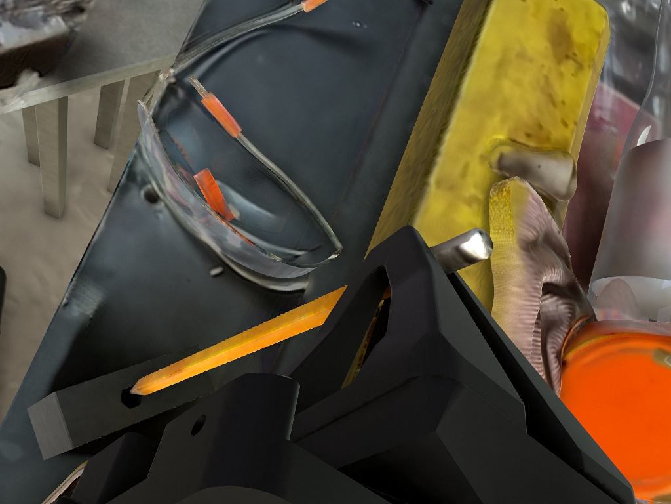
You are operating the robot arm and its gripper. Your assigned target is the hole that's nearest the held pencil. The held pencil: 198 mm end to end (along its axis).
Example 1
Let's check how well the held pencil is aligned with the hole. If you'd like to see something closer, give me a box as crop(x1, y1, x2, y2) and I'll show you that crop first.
crop(80, 340, 180, 440)
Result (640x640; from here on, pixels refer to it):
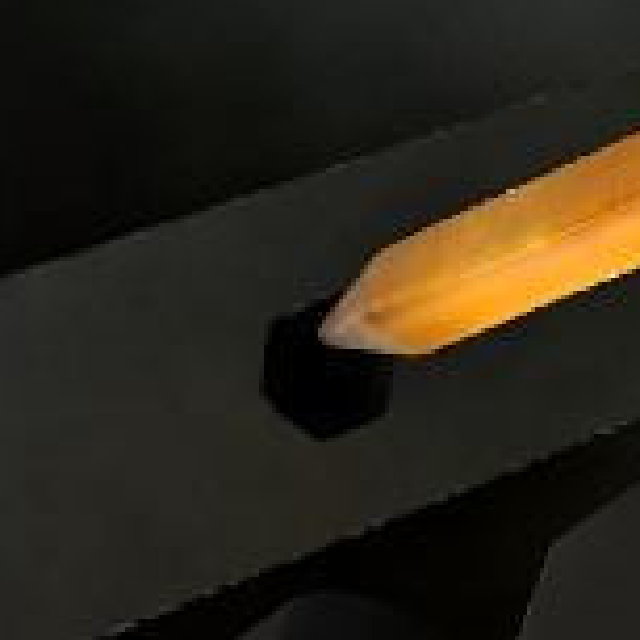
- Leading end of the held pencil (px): (322, 337)
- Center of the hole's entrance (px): (329, 366)
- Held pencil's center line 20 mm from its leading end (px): (443, 285)
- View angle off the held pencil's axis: 24 degrees
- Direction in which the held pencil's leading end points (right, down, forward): [-0.62, 0.32, 0.71]
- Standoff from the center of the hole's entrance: 2 mm
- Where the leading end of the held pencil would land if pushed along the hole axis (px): (312, 342)
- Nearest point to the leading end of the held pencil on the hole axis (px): (339, 361)

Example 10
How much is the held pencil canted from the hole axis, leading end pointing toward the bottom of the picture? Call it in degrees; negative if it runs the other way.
-1

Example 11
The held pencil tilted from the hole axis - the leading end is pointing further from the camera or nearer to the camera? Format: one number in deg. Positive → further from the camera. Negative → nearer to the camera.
1

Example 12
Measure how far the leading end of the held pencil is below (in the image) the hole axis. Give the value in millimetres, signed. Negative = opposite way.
-2

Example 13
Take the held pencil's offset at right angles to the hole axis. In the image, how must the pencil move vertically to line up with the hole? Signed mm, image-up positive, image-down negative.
-2 mm
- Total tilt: 2 degrees
